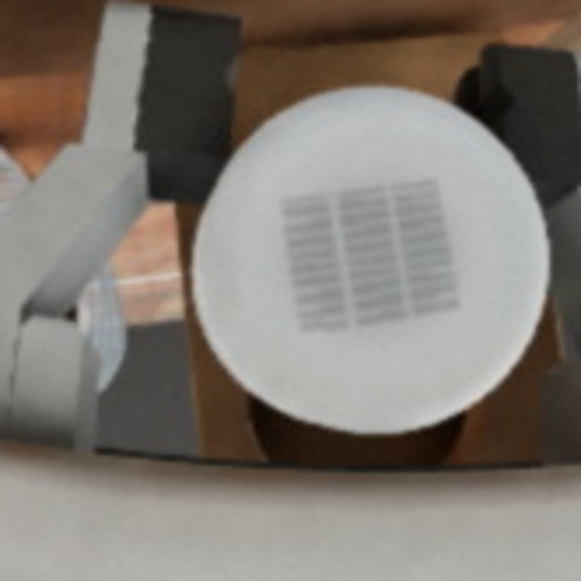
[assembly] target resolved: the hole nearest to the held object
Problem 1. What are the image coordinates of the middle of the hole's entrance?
[370, 403]
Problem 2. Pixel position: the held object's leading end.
[346, 272]
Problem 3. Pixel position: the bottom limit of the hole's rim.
[370, 517]
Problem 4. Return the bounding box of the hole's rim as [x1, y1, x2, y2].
[248, 286, 486, 517]
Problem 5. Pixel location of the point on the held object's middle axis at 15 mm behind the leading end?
[377, 258]
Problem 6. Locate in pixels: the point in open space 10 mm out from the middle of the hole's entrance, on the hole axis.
[381, 408]
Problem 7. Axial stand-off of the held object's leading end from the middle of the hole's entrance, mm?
Unclear when looking along the axis: probably 27 to 41 mm. A look from the side would settle it.
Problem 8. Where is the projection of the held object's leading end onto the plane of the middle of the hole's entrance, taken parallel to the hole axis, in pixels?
[317, 289]
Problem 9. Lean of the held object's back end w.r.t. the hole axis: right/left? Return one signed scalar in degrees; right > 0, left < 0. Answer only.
4
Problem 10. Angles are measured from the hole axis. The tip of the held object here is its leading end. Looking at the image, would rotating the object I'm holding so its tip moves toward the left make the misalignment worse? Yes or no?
Yes
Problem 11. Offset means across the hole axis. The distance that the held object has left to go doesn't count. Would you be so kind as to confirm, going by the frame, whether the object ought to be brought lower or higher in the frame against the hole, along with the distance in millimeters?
Lower, 17 mm
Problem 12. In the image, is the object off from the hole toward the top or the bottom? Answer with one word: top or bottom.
top
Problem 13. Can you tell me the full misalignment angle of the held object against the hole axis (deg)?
4 degrees
